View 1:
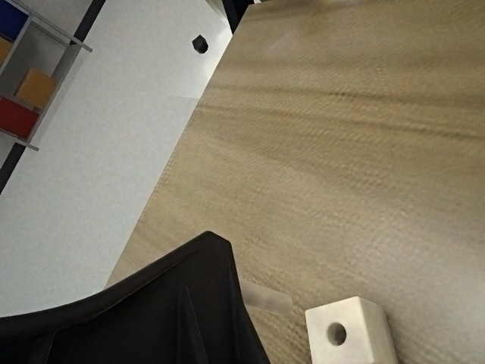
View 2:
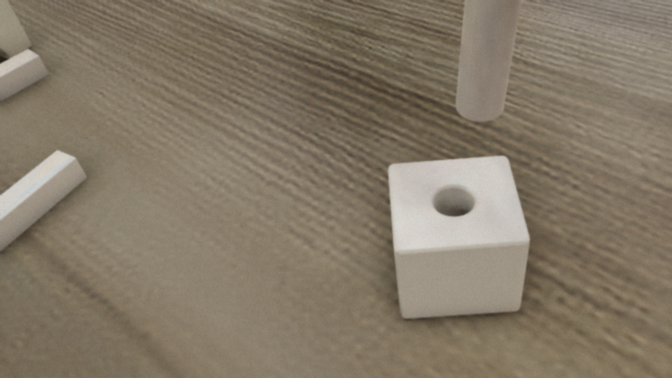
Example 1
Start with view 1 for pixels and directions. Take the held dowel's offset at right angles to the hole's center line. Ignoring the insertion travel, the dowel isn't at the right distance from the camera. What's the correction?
Bring it closer to the camera.
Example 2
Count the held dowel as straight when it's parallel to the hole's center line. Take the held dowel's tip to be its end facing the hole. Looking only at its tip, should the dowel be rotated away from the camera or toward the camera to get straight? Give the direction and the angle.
Away from the camera, 4°
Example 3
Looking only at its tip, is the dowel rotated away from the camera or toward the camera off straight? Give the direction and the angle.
Toward the camera, 4°
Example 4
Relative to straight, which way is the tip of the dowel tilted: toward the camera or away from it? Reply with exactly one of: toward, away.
toward
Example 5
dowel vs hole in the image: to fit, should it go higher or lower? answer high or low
low
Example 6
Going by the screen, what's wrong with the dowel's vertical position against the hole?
It's high
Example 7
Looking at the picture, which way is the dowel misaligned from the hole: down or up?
Up
